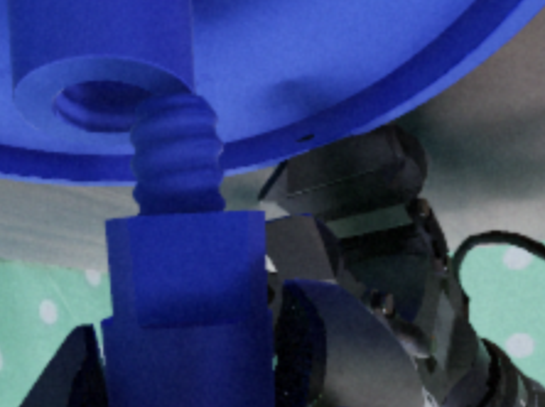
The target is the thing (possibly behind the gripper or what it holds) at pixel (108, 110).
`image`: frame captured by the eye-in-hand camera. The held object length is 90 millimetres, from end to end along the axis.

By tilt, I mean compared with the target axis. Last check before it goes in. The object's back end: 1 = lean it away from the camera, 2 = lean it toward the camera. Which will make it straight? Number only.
2
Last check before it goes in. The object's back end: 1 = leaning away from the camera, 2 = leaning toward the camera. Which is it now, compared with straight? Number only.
1
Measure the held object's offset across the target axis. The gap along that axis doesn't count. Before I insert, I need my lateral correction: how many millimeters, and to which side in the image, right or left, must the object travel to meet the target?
15.5 mm, left
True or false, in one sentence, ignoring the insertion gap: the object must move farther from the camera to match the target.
True, it must move farther from the camera.
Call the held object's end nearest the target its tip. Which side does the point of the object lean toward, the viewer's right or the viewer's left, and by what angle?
The viewer's left, 2°
